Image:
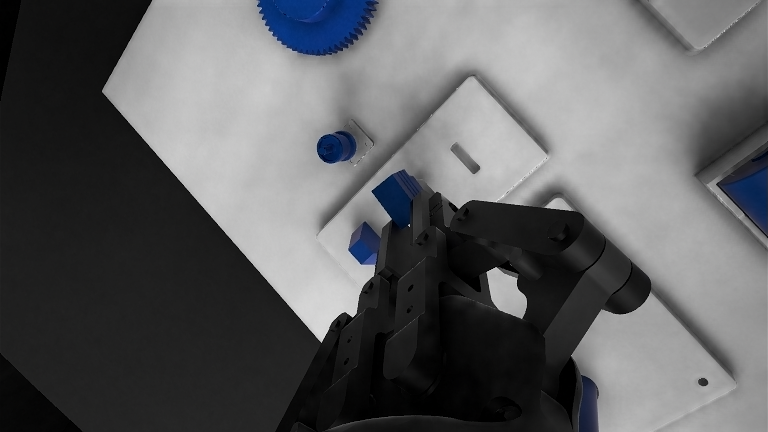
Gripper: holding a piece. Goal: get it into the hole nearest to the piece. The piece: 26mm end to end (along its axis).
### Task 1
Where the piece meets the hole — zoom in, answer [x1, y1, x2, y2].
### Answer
[360, 130, 460, 230]
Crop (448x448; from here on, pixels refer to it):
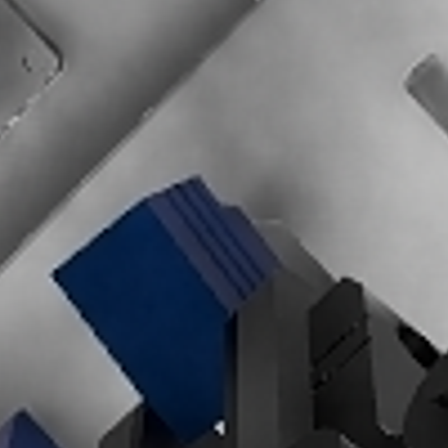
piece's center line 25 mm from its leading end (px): (165, 324)
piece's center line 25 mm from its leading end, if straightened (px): (165, 327)
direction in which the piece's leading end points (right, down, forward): [0.36, -0.22, 0.91]
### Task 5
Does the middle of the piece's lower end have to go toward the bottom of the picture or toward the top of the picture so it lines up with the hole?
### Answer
down
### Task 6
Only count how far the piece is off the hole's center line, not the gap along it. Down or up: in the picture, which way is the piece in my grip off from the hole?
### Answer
up
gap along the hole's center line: 8 mm
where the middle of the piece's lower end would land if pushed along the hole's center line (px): (268, 261)
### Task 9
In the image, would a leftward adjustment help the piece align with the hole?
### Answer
No
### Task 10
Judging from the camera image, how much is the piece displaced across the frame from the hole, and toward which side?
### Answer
2 mm toward the left
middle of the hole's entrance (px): (284, 292)
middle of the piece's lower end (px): (245, 276)
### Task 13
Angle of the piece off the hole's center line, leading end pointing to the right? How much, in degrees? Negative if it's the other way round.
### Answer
0
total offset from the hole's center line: 4 mm
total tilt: 1°
